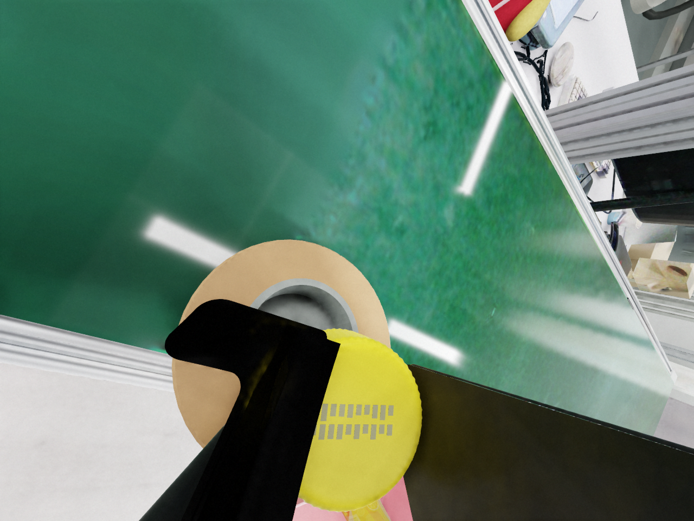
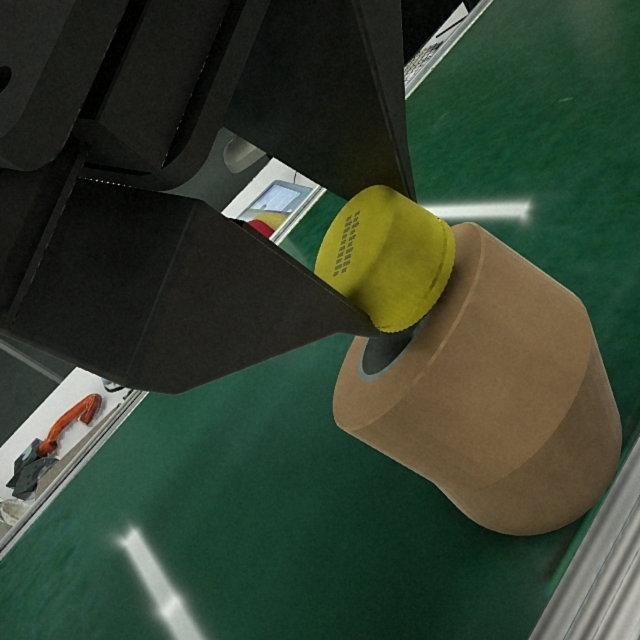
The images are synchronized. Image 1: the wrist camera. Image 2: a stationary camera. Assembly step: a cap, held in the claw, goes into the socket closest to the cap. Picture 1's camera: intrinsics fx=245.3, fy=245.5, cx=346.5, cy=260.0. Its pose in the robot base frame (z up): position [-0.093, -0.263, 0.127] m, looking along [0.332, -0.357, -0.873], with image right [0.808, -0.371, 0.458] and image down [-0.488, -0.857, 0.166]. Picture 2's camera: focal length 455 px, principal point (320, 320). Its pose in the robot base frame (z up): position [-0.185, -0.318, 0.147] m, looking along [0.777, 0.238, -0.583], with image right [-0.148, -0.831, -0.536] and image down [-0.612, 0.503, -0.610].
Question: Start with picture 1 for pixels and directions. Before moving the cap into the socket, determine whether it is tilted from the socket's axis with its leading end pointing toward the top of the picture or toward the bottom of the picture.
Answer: up
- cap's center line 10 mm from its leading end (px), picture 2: (377, 258)
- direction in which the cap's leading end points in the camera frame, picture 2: [0.82, 0.35, 0.45]
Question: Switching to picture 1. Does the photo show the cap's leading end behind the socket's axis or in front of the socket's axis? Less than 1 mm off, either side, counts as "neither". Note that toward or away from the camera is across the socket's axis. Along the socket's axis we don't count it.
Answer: behind
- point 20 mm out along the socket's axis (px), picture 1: (337, 331)
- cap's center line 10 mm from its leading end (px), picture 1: (342, 403)
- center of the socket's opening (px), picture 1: (306, 339)
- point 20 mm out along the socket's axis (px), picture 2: (338, 283)
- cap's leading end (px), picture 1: (333, 389)
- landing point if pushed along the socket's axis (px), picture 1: (321, 387)
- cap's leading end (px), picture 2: (407, 274)
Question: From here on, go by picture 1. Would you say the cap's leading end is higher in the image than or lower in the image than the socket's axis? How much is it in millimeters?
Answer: 13.4 mm lower
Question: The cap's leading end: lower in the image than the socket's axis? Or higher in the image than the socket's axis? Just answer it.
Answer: lower
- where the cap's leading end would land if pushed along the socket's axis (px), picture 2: (430, 290)
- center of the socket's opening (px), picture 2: (397, 322)
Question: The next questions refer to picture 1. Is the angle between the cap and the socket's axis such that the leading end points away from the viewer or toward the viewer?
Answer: away
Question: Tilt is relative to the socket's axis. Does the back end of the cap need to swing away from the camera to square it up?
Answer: Yes
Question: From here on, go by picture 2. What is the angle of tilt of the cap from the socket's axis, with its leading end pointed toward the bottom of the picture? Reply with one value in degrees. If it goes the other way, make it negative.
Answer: -5.5
